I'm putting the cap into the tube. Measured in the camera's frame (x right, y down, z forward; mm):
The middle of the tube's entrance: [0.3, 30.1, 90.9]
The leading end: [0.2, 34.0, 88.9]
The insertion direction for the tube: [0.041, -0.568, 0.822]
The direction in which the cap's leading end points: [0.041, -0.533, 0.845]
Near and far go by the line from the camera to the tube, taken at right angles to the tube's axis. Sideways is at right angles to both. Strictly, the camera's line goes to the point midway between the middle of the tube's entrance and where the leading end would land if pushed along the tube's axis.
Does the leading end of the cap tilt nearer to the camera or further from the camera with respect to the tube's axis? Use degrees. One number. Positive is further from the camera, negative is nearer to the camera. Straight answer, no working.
+2
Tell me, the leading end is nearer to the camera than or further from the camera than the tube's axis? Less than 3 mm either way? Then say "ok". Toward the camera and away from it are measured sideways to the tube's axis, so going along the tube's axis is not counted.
ok
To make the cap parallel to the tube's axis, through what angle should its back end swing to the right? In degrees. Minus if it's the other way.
0
